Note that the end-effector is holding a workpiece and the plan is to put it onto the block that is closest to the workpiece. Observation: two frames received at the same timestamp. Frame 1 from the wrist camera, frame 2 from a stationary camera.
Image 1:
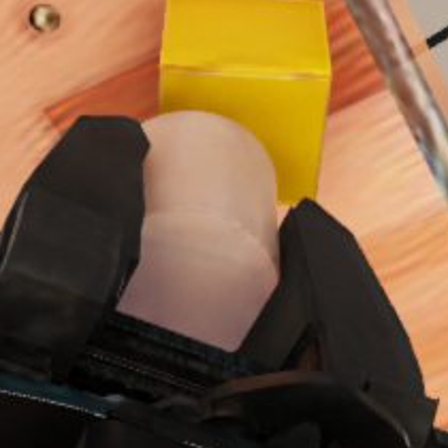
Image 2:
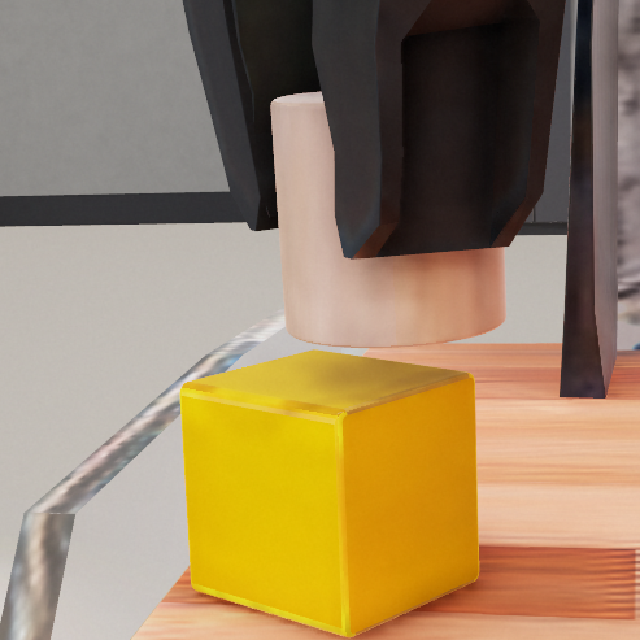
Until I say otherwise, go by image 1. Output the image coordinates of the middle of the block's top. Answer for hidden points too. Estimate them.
[240, 140]
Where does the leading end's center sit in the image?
[191, 183]
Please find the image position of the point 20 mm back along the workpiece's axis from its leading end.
[187, 251]
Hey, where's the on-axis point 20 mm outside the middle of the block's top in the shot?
[239, 205]
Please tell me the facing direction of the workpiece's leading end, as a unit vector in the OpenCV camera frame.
[-0.01, -0.57, 0.82]
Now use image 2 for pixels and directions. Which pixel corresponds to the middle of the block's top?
[326, 376]
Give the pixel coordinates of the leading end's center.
[395, 324]
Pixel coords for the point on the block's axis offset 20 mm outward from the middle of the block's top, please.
[321, 227]
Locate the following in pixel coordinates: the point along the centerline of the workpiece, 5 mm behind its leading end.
[393, 287]
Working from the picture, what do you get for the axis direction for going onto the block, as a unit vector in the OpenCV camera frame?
[0.04, 0.97, 0.25]
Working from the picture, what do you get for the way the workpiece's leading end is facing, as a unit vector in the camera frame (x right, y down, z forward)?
[0.06, 0.96, 0.27]
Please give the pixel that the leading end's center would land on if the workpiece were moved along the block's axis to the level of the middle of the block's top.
[397, 376]
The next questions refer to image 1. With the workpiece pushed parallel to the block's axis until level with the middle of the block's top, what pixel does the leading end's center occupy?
[193, 161]
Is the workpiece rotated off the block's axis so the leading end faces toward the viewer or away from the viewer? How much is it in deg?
1.6 degrees away
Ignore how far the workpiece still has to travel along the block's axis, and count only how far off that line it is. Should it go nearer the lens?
Yes
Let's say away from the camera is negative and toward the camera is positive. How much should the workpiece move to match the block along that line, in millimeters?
+5 mm
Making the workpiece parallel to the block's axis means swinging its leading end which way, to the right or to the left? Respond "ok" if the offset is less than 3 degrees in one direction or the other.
ok
